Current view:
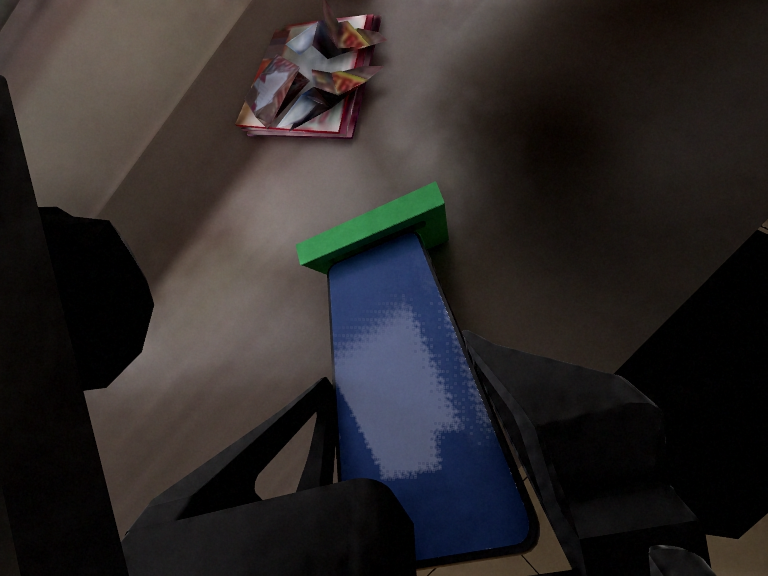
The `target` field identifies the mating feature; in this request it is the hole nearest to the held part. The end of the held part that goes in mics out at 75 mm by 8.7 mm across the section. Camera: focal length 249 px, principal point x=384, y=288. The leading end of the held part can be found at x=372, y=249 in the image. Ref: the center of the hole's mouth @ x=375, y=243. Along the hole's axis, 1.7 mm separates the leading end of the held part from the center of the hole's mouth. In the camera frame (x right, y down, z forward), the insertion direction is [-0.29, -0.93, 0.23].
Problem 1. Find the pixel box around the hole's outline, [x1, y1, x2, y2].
[327, 221, 425, 263]
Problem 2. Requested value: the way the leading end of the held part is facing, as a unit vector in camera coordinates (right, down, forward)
[-0.17, -0.78, 0.61]
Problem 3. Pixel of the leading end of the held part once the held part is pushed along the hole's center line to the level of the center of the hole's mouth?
x=371, y=247
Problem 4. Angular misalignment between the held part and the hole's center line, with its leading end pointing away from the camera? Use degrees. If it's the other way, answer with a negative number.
+24
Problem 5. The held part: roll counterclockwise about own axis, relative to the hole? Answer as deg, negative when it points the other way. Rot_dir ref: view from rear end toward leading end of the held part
-1
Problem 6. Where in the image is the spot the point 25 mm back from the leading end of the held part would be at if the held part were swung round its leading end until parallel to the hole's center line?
x=381, y=280
